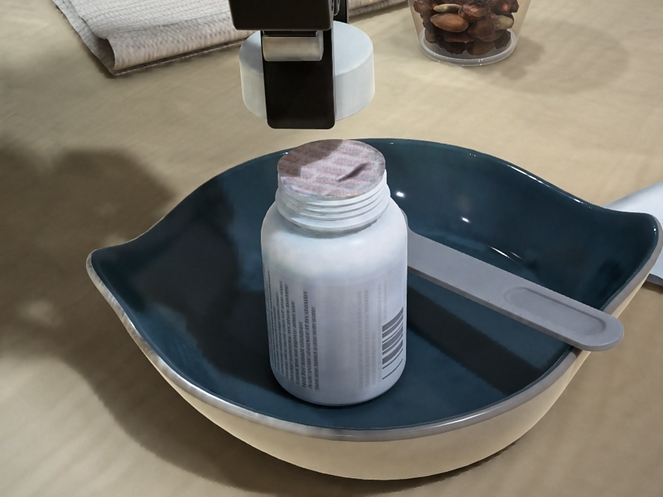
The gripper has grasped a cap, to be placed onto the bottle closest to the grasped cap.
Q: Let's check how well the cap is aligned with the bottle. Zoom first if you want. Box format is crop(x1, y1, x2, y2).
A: crop(170, 0, 400, 230)
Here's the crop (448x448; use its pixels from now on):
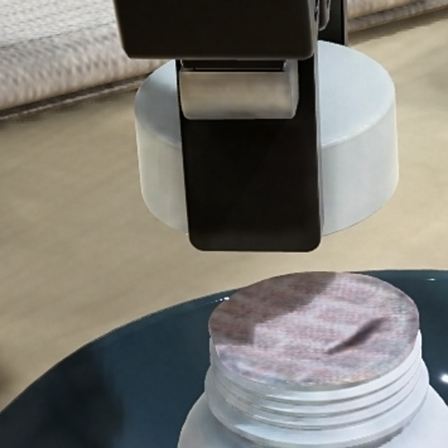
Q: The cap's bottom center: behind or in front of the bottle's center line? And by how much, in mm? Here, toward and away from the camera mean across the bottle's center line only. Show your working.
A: Bottom at (270, 181), bottle at (312, 323)
Gap along the axis ≈ 19.1 mm
Pushed straight on, it lands at (274, 277)
Its miss has a component of 48.2 px away from the viewer
Scale that way ≈ 3.04 px/mm
Offset = 48.2 / 3.04 = 15.9 mm
Final answer: behind, 15.9 mm
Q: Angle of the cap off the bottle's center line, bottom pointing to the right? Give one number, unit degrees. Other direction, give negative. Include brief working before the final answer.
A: Bottom at (270, 181)
10 mm back along its center line: (266, 128)
If it were straight, that would be at (267, 128)
The difference has a component of 1.1 px to the left
At about 5.93 px/mm, that's 1.1 / 5.93 = 0.2 mm
Its upper end leans asin(0.2 / 10) = 1° that way, so its bottom points to the right
Final answer: 1
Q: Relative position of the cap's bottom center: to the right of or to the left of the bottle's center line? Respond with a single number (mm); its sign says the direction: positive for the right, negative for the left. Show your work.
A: Bottom at (270, 181), bottle at (312, 323)
Gap along the axis ≈ 19.1 mm
Pushed straight on, it lands at (274, 277)
Its miss has a component of 36.6 px to the left
Scale that way ≈ 5.77 px/mm
Offset = 36.6 / 5.77 = 6.3 mm
Final answer: -6.3
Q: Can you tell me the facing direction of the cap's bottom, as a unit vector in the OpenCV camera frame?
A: [0.05, 0.81, 0.59]
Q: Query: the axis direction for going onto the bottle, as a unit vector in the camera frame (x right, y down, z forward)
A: [0.03, 0.81, 0.59]
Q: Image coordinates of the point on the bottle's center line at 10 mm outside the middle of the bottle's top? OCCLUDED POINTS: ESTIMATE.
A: (311, 273)
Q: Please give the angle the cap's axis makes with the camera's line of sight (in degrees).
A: 62 deg
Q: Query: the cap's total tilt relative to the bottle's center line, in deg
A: 1 deg
